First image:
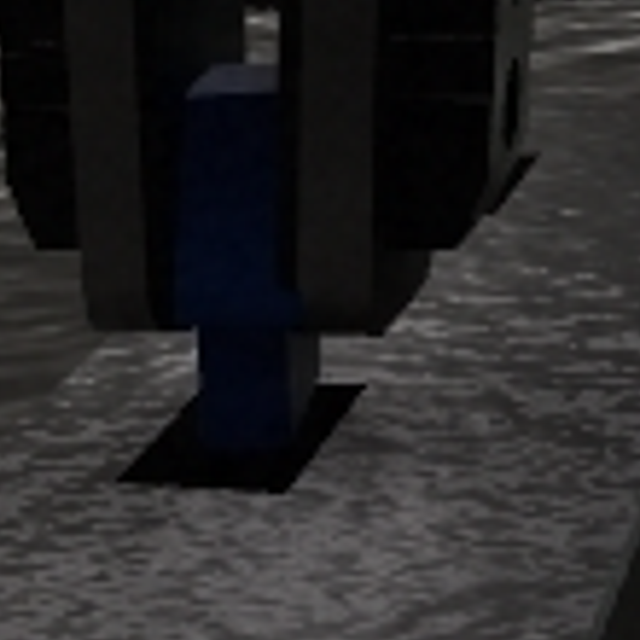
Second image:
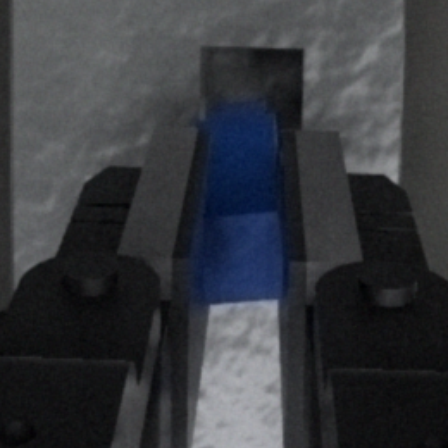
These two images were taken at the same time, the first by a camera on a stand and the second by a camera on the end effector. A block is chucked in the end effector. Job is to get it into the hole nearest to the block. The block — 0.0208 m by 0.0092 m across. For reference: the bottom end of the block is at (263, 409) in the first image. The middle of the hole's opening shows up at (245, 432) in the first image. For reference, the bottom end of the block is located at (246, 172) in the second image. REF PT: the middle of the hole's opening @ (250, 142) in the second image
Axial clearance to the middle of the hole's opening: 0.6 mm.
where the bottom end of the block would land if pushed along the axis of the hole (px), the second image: (246, 170)

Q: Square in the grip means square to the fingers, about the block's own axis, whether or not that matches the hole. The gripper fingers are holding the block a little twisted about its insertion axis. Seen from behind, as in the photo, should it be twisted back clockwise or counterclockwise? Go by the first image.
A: Clockwise

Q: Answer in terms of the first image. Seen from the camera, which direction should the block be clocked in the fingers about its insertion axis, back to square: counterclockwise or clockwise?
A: clockwise

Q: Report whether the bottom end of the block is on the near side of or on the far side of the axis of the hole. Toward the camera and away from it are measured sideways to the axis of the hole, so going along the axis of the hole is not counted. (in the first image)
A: far side

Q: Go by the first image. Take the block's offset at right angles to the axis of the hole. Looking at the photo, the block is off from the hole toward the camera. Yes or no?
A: No

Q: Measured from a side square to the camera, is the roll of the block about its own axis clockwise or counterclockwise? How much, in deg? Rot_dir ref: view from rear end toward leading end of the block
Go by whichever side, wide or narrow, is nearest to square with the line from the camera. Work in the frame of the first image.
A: clockwise, 9°
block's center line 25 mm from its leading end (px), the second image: (241, 256)

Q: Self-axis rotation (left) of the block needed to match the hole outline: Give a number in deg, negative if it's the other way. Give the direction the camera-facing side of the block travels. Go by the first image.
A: 7
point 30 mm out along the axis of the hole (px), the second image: (240, 244)
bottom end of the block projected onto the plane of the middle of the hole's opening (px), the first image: (263, 416)
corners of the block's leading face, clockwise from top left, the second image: (212, 103), (264, 99), (280, 240), (228, 244)
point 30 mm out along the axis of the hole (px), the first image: (242, 31)

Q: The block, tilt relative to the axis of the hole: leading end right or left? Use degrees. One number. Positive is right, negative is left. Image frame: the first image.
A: 1
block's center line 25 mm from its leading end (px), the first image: (256, 84)
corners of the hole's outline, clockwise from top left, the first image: (210, 377), (368, 384), (285, 495), (112, 483)

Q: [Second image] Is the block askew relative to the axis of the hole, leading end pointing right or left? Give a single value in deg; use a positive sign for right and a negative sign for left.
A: -1

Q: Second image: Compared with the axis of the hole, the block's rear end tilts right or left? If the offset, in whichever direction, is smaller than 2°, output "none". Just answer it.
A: none
